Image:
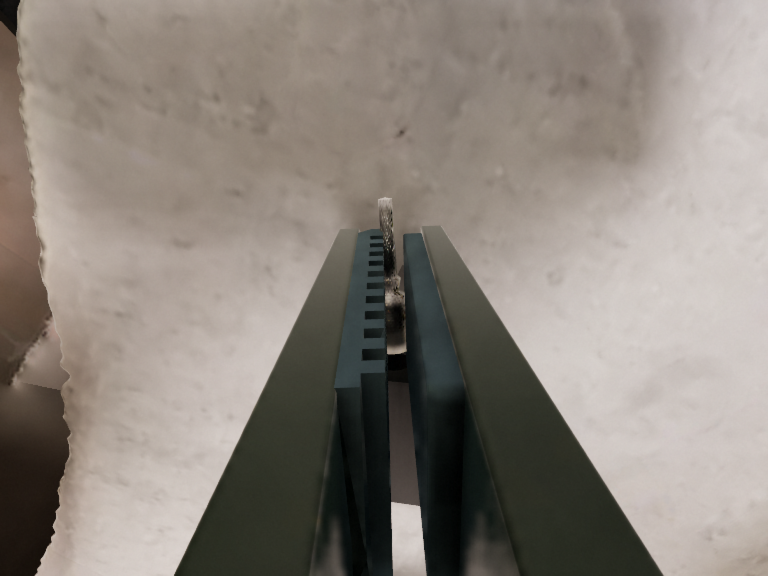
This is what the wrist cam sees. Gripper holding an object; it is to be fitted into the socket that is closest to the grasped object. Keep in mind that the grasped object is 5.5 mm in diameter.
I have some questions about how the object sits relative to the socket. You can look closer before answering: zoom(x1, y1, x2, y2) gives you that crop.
zoom(250, 210, 500, 460)
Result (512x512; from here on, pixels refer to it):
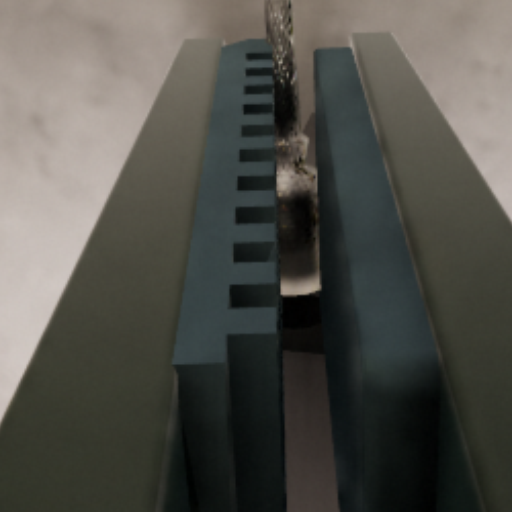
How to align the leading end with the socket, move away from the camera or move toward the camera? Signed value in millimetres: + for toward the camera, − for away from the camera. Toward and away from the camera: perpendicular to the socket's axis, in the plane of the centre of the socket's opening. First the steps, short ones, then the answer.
Leading end at (295, 290), socket at (294, 310)
Gap along the axis ≈ 3.6 mm
Pushed straight in, it lands at (295, 327)
Its miss has a component of 17.0 px toward the camera
Scale that way ≈ 5.85 px/mm
Offset = 17.0 / 5.85 = 2.9 mm
Final answer: -2.9
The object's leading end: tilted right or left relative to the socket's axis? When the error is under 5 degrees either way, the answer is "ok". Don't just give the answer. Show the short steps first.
Leading end at (295, 290)
20 mm back along its center line: (281, 61)
If it were straight, that would be at (294, 66)
The difference has a component of 13.8 px left
At about 12.59 px/mm, that's 13.8 / 12.59 = 1.1 mm
Its rear end leans asin(1.1 / 20) = 3° that way, so its leading end points right
Final answer: ok
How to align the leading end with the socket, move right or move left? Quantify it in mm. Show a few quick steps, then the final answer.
Leading end at (295, 290), socket at (294, 310)
Gap along the axis ≈ 3.6 mm
Pushed straight in, it lands at (295, 327)
Its miss has a component of 1.1 px right
Scale that way ≈ 11.28 px/mm
Offset = 1.1 / 11.28 = 0.1 mm
Final answer: Left, 0.1 mm
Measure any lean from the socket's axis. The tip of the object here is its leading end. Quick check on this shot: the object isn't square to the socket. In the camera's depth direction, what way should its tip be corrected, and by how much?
Away from the camera, 5°
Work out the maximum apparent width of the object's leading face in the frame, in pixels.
65 px
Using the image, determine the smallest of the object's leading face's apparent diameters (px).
27 px
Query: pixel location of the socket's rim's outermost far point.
(294, 292)
